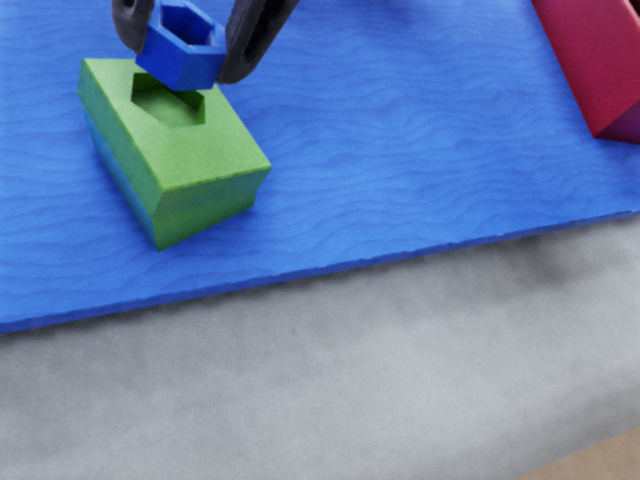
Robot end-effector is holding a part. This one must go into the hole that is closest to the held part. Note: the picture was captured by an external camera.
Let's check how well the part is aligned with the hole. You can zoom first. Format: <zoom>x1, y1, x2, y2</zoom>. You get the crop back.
<zoom>60, 10, 270, 220</zoom>
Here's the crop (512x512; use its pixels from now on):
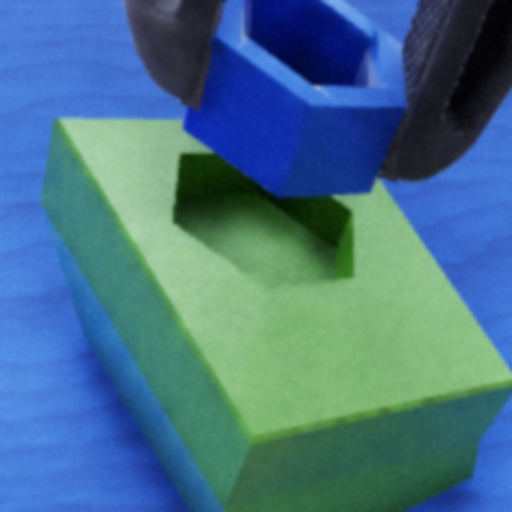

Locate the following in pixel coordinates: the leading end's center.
(281, 131)

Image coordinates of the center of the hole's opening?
(268, 216)

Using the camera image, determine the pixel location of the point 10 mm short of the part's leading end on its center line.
(307, 54)

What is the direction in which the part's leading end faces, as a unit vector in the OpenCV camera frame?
[-0.50, 0.52, 0.69]

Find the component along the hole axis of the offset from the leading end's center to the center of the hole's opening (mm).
16.8 mm

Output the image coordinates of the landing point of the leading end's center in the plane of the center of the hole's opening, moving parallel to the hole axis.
(243, 241)

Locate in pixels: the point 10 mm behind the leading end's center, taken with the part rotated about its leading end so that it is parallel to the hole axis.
(307, 54)

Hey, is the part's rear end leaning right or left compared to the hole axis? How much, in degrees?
Left, 0.3°

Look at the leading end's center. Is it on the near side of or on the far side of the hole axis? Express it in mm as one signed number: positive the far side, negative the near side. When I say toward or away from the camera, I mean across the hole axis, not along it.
-6.3

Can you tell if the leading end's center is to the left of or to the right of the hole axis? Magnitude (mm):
Left, 1.8 mm

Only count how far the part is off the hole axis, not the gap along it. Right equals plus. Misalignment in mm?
-1.8 mm
